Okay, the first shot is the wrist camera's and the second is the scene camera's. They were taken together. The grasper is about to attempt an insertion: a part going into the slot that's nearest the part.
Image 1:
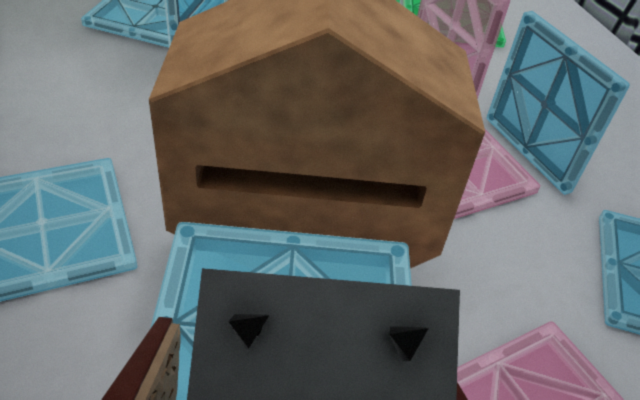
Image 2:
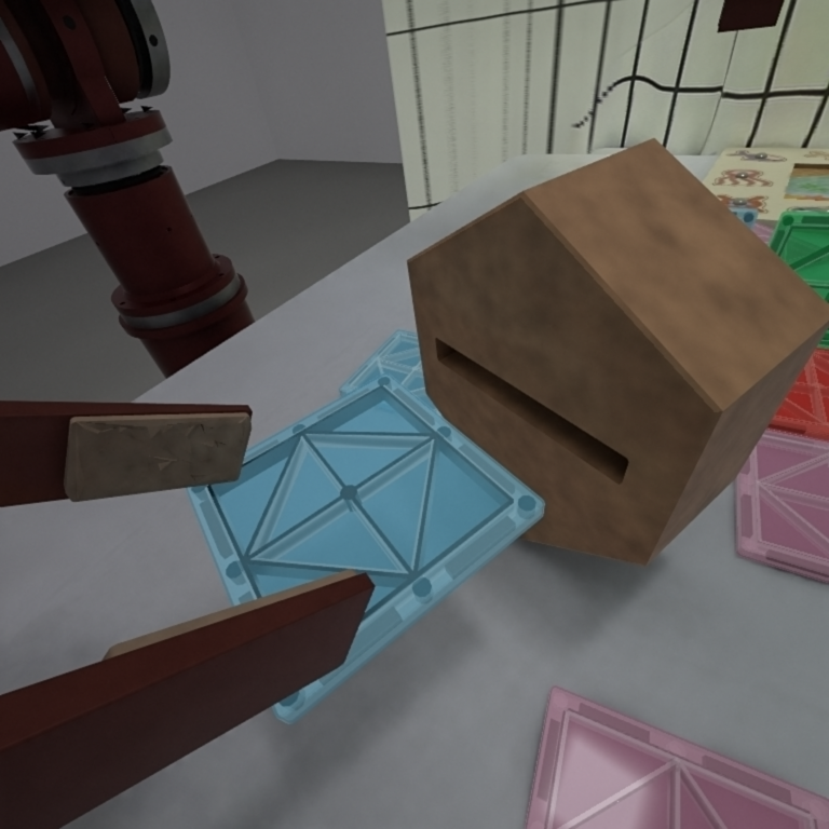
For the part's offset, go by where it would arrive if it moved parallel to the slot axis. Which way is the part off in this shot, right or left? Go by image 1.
It's off to the left.
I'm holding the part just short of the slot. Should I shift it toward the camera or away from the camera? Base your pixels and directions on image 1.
I should shift it toward the camera.
